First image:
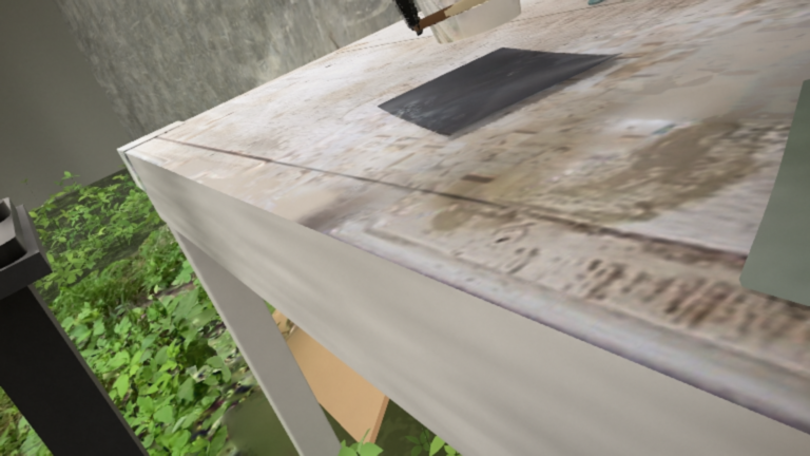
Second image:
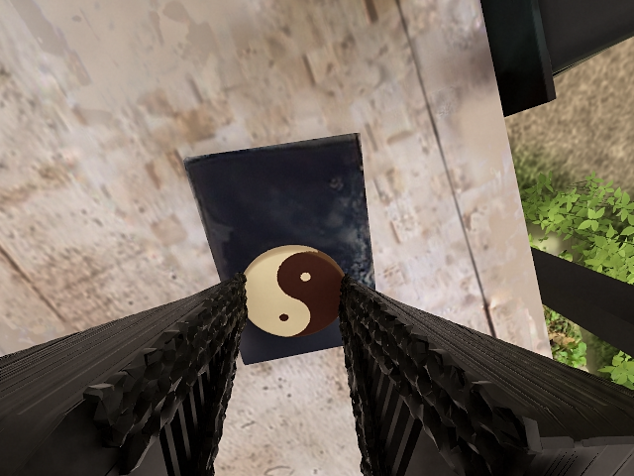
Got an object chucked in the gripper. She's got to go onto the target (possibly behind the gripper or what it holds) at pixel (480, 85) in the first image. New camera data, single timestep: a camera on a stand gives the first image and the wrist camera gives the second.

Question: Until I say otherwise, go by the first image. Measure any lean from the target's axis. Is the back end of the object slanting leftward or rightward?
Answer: It slants leftward.
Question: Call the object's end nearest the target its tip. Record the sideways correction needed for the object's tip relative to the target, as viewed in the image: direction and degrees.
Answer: Left, 2°
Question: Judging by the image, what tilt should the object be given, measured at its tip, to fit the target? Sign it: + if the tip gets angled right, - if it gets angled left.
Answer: -2°
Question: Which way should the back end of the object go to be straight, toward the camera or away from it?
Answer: Toward the camera, by 7°.
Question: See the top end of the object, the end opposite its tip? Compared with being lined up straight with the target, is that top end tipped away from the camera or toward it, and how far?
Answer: Away from the camera, 7 degrees.
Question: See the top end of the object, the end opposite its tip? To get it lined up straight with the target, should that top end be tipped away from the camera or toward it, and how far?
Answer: Toward the camera, 7 degrees.
